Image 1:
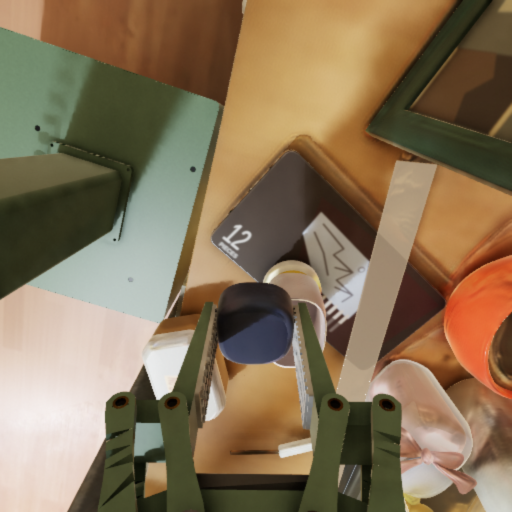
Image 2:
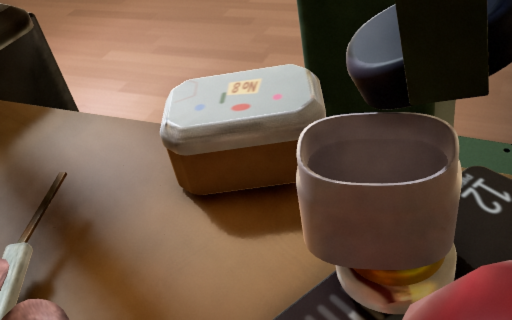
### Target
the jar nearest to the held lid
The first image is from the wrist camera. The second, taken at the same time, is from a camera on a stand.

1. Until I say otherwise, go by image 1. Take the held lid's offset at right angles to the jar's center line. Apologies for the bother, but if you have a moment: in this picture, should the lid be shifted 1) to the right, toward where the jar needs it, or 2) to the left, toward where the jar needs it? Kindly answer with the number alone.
1
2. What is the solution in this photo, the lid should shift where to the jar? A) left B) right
B
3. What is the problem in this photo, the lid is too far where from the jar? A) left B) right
A
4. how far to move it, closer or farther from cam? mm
farther, 25.2 mm
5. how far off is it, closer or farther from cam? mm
closer, 25.2 mm
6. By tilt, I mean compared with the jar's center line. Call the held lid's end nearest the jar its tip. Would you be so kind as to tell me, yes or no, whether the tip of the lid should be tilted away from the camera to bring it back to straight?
Yes
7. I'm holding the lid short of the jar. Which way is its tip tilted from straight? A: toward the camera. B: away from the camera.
A
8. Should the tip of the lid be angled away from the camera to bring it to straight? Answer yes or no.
yes
